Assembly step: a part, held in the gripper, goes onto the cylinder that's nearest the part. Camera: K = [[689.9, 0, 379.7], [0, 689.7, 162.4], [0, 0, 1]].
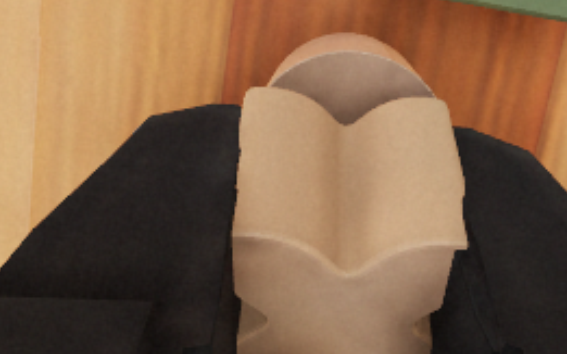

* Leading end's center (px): (341, 171)
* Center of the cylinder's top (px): (348, 156)
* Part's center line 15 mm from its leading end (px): (341, 254)
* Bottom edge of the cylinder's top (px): (349, 254)
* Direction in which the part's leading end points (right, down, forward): [-0.05, -0.61, 0.79]
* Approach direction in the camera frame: [-0.06, -0.26, 0.96]
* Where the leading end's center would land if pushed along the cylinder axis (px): (340, 160)
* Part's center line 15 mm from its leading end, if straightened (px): (342, 209)

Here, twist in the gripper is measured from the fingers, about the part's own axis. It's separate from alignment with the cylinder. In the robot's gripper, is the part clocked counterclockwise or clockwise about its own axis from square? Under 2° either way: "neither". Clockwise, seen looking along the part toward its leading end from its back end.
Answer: neither

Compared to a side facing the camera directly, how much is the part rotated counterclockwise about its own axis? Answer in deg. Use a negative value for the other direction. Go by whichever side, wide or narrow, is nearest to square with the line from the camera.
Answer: -4

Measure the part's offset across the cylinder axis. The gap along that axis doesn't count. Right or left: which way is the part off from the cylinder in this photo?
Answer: It's off to the left.

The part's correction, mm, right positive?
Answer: 1.1 mm

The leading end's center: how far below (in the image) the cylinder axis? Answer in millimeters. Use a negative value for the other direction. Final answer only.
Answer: 0.5

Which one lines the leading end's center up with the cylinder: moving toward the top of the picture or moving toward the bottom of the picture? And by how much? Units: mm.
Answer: 0.5 mm up

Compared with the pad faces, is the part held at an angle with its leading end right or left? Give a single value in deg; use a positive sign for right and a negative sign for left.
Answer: 0

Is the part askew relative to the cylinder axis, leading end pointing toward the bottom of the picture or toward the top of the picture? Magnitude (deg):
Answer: 22° up

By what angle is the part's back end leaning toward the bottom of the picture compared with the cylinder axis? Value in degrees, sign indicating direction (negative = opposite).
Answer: 22
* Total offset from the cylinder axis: 1.2 mm
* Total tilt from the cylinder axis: 23°
